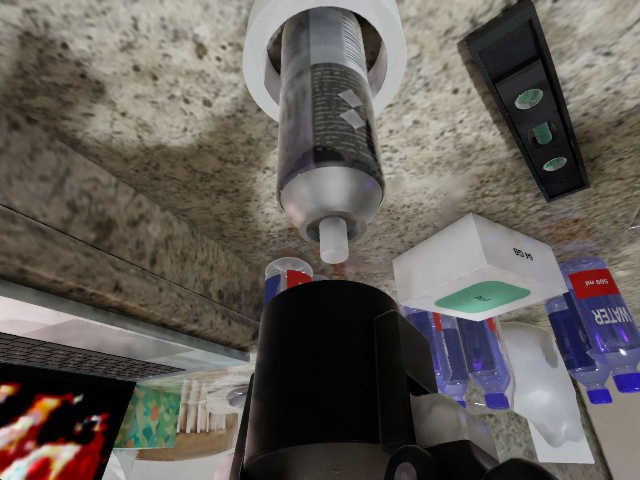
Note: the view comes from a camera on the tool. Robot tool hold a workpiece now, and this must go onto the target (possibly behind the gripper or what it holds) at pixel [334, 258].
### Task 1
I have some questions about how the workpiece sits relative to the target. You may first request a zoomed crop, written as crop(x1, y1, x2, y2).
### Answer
crop(190, 190, 480, 480)
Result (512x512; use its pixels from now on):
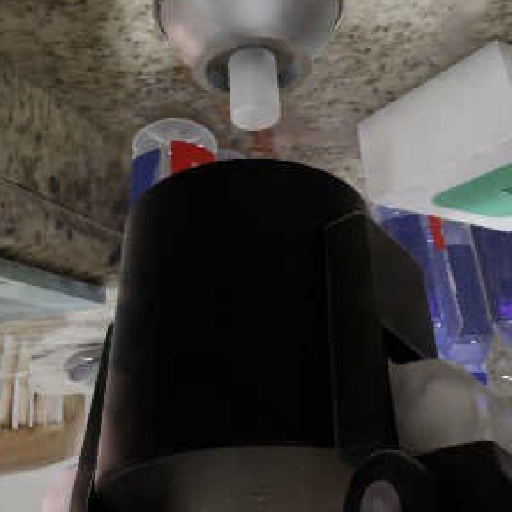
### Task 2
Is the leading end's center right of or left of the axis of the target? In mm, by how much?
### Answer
2.9 mm left
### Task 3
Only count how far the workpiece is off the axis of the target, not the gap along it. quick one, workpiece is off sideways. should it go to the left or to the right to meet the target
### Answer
to the right
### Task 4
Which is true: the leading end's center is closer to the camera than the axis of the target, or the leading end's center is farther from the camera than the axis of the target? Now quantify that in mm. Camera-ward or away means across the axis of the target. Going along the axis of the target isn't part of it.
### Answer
4.6 mm closer
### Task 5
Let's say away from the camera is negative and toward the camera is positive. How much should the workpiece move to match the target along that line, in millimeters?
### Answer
-4.6 mm
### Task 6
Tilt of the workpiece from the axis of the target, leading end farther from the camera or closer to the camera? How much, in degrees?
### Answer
15° farther
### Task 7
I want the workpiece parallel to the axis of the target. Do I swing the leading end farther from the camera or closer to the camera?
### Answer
Closer
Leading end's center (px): (248, 234)
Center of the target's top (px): (255, 121)
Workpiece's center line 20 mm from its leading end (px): (252, 326)
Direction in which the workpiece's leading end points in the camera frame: [-0.01, -0.70, 0.71]
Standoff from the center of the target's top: 29.0 mm
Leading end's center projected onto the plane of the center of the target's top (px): (242, 112)
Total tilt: 15°
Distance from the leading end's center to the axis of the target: 5.5 mm
